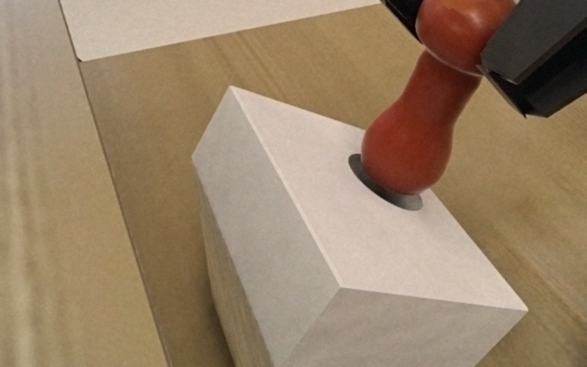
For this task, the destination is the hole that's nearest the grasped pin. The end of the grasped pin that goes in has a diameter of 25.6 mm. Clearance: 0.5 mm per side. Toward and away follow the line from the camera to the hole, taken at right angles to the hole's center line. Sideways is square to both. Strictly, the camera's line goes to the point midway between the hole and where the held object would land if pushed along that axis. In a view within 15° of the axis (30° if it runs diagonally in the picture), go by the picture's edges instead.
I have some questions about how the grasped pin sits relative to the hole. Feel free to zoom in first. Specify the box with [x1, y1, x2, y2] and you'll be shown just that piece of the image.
[237, 0, 587, 350]
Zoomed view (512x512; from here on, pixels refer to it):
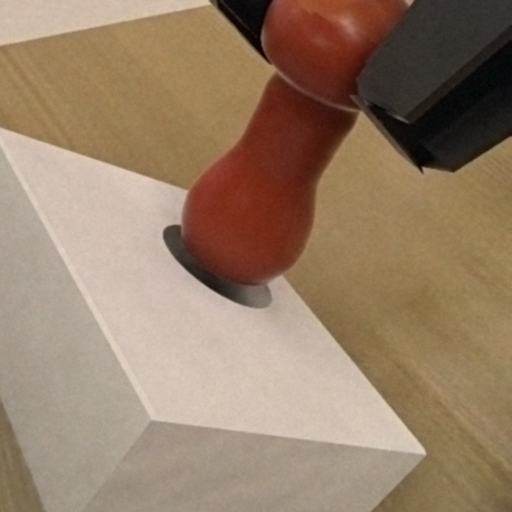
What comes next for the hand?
Tilt the grasped pin's back end 6° right and 15° to the far side, pivoting on its leading end. Then guide it straight in.
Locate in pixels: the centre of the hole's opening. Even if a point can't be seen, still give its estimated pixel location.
(217, 265)
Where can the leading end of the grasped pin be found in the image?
(230, 249)
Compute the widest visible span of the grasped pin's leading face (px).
110
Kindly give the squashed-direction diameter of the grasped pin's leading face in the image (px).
60
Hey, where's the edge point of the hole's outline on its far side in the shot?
(230, 248)
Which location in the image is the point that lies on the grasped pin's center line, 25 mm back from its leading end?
(284, 151)
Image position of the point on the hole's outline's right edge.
(271, 303)
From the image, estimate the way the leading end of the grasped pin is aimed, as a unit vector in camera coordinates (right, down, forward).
[-0.30, 0.72, 0.62]
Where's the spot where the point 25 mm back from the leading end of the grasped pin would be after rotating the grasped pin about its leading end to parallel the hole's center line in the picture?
(303, 149)
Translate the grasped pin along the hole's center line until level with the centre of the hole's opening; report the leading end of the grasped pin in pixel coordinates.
(218, 265)
